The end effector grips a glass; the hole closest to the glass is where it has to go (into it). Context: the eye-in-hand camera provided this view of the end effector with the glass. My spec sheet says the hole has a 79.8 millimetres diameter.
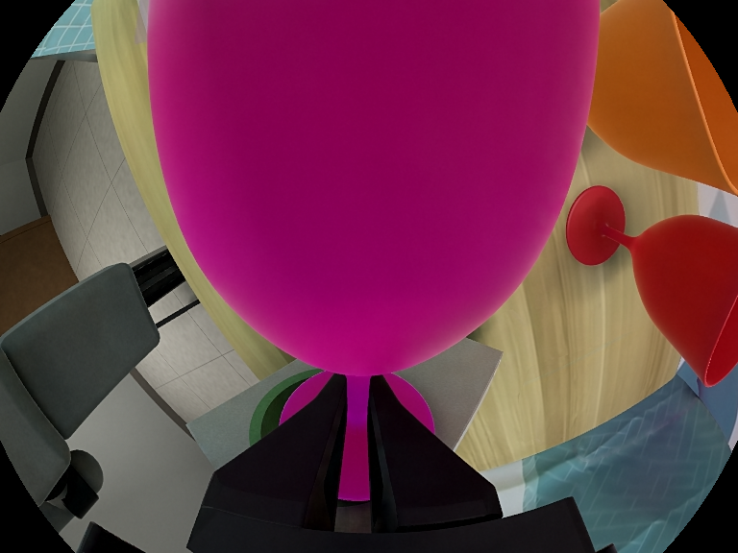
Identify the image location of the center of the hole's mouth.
(336, 425)
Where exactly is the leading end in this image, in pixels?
(356, 427)
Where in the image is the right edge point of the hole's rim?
(412, 422)
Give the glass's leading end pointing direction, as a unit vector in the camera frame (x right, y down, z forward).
[-0.04, 0.83, 0.56]
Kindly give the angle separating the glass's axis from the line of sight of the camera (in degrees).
25
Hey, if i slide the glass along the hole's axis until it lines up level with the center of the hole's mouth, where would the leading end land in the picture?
(356, 435)
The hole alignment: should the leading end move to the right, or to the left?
left
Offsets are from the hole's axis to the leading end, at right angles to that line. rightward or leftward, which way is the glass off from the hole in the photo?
rightward
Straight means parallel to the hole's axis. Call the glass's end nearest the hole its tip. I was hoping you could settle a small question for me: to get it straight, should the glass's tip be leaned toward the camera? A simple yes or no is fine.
Yes
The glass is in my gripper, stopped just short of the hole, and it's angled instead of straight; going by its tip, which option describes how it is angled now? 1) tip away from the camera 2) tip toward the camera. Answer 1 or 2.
1
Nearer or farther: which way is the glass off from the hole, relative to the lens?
Nearer
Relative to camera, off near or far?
Near
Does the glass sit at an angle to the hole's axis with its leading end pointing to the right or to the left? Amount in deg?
1° right
